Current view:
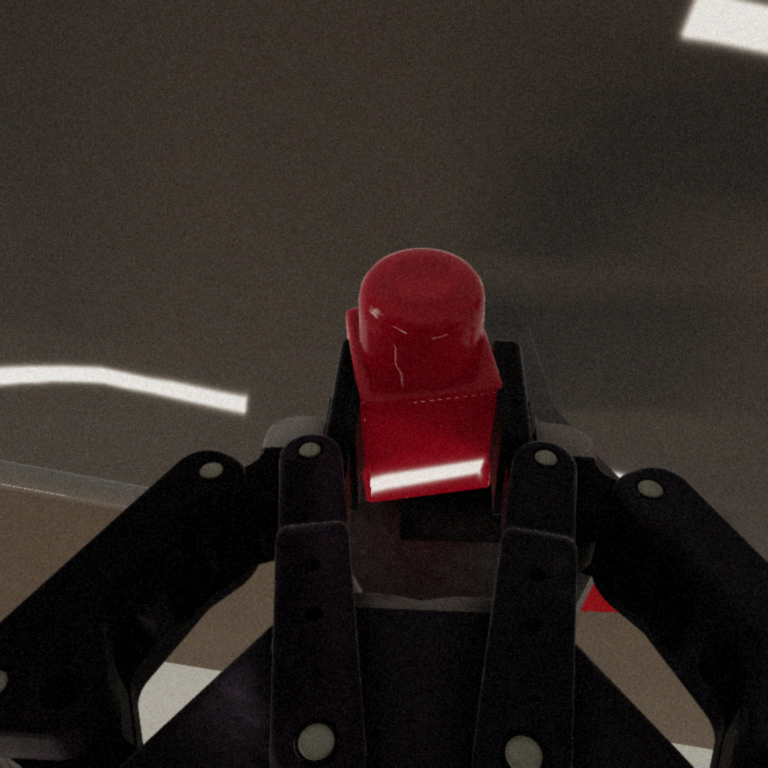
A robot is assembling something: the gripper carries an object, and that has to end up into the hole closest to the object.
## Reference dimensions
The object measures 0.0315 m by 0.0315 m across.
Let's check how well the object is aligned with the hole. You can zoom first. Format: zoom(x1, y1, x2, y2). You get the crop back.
zoom(160, 170, 630, 640)
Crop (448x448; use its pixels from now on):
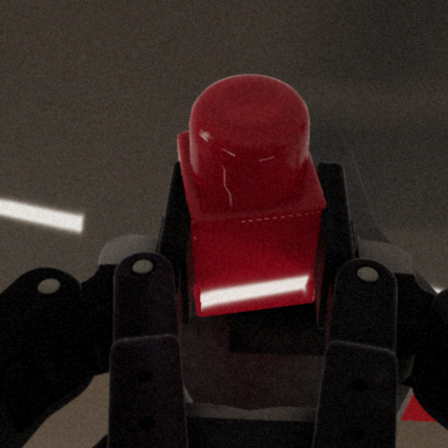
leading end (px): (246, 262)
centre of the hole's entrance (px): (290, 301)
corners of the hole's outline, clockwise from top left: (232, 251), (346, 255), (356, 356), (228, 352)
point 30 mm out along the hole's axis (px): (298, 235)
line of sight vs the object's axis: 37 degrees
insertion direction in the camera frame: [0.02, 0.67, 0.74]
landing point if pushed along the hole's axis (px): (246, 293)
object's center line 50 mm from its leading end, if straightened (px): (250, 126)
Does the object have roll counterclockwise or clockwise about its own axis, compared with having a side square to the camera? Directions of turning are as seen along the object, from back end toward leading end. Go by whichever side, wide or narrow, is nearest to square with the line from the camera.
counterclockwise
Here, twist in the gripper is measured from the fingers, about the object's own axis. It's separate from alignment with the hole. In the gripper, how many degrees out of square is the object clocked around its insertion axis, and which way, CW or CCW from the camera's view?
11° CCW
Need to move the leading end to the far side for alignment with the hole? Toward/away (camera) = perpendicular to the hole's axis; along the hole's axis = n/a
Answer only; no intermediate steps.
no
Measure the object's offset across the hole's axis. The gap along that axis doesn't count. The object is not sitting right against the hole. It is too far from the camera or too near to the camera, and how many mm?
Too far from the camera, by 1.4 mm.
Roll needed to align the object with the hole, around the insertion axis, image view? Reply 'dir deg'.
cw 11
